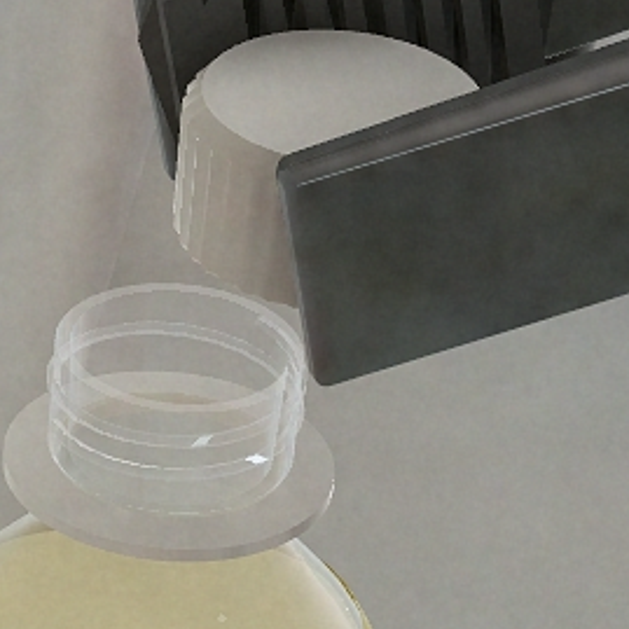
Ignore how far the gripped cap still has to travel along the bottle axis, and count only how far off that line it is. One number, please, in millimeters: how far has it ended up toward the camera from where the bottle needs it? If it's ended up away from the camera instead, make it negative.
+10.4 mm

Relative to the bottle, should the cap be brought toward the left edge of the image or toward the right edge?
It should be brought toward the left edge.
